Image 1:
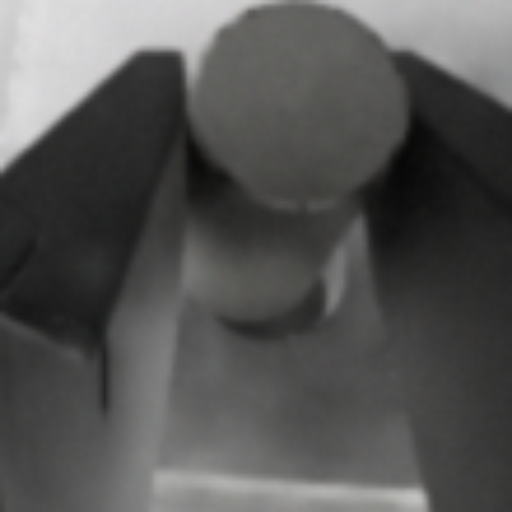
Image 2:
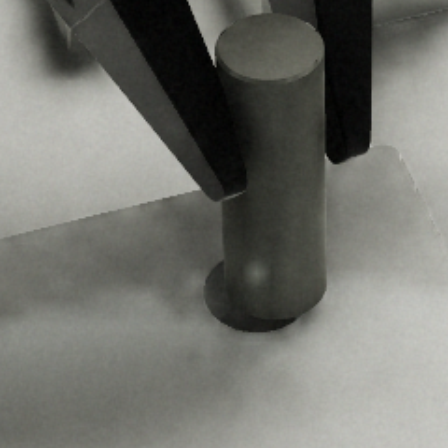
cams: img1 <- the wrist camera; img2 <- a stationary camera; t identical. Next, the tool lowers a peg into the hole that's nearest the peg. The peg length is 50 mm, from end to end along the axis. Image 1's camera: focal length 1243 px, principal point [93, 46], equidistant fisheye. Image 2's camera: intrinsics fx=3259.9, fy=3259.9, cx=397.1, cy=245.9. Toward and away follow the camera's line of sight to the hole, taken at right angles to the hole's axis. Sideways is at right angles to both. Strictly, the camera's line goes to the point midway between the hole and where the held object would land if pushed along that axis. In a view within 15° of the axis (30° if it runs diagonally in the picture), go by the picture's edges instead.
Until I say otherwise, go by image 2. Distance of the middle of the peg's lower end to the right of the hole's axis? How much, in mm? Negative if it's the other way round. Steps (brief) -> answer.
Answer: Bottom at [275, 285], hole at [257, 290]
Gap along the axis ≈ 1.3 mm
Pushed straight in, it lands at [275, 291]
Its miss has a component of 18.5 px right
Scale that way ≈ 6.34 px/mm
Offset = 18.5 / 6.34 = 2.9 mm
Final answer: 2.9

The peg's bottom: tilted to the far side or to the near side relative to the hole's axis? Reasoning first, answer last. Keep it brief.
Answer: If it were straight, the peg would be seen about 41° from end-on
It's seen about 45° from end-on
Its back end leans 45 - 41 = 4° to the far side, so its bottom points to the near side
Final answer: near side

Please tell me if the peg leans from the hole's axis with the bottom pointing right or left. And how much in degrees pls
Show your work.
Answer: Bottom at [275, 285]
30 mm back along its center line: [272, 144]
If it were straight, that would be at [274, 155]
The difference has a component of 2.7 px left
At about 6.63 px/mm, that's 2.7 / 6.63 = 0.4 mm
Its back end leans asin(0.4 / 30) = 1° that way, so its bottom points right
Final answer: 1° right

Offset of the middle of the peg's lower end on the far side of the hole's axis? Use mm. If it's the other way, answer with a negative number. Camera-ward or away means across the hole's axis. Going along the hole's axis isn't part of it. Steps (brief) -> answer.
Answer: Image 2: bottom at [275, 285], hole at [257, 290]
Image 1: bottom at [247, 250], hole at [270, 265]
Let g be the gap along the axis, d the offset away from image 2's camera, and s the offset to the right in image 2
s ≈ 2.9 mm
In image 2 it looks 0.8 mm out along the axis: 0.65 g + 0.76 d = 0.8
In image 1 it looks 0.6 mm out along the axis: 0.3 g - 0.95 d + 0.02 s = 0.6
Solving: g = 1.4 mm, d = -0.1 mm
Final answer: -0.1
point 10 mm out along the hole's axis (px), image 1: [281, 237]
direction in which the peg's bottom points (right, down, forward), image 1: [0.04, 0.37, 0.93]
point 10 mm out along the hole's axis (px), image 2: [256, 249]
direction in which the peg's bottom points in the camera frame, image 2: [-0.01, 0.72, 0.69]
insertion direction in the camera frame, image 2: [-0.02, 0.66, 0.75]
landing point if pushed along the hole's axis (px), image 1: [246, 254]

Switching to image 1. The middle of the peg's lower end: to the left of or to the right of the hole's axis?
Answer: left

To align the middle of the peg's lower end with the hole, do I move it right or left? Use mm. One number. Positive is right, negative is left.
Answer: 2.9
